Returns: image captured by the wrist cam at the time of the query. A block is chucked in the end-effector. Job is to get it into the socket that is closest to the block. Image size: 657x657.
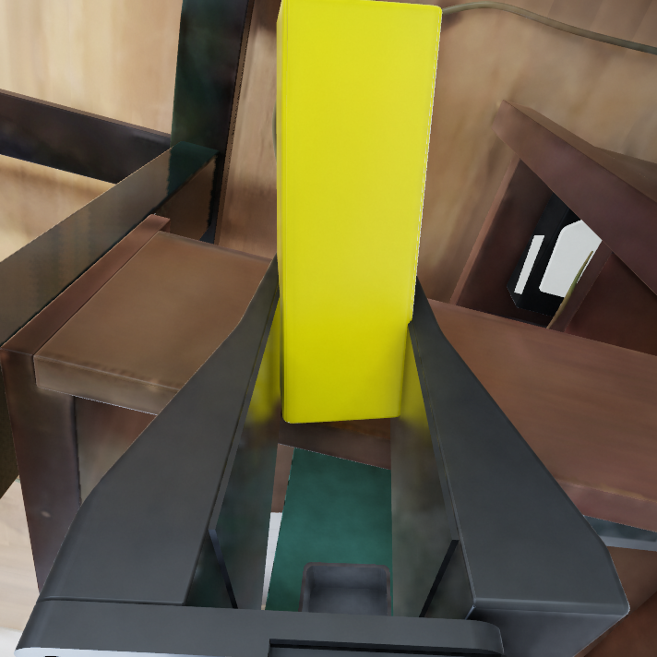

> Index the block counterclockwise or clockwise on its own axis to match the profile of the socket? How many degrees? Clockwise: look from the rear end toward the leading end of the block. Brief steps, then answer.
Across its leading end, its midline runs from (279, 392) to (389, 387)
Matched to the socket, that would run from (280, 385) to (391, 393)
So it's rolled about 13° counterclockwise
So: Clockwise, 13°
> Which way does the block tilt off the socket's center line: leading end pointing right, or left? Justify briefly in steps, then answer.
Leading end at (335, 389)
50 mm back along its center line: (345, 184)
If it were straight, that would be at (318, 193)
The difference has a component of 30.2 px right
At about 4.91 px/mm, that's 30.2 / 4.91 = 6.2 mm
Its rear end leans asin(6.2 / 50) = 7° that way, so its leading end points left
So: Left
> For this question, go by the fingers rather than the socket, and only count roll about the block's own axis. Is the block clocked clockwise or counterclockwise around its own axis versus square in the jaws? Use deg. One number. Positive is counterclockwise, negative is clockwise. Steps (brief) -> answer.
Across its leading end, its midline runs from (279, 392) to (389, 387)
Square in the fingers, that would run from (280, 386) to (391, 392)
So it's rolled about 10° counterclockwise
So: 10
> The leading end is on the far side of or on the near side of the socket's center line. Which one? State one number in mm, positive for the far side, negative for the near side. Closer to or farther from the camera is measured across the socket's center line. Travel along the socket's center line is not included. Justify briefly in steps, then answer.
Leading end at (335, 389), socket at (344, 608)
Gap along the axis ≈ 93.8 mm
Pushed straight in, it lands at (354, 598)
Its miss has a component of 8.9 px to the far side
Scale that way ≈ 3.03 px/mm
Offset = 8.9 / 3.03 = 2.9 mm
So: 2.9
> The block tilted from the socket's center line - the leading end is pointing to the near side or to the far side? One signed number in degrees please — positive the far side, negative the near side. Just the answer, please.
-9
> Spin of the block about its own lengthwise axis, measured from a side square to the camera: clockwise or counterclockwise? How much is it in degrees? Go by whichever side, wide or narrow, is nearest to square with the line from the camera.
Counterclockwise, 10°
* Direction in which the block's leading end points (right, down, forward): [-0.04, 0.93, 0.37]
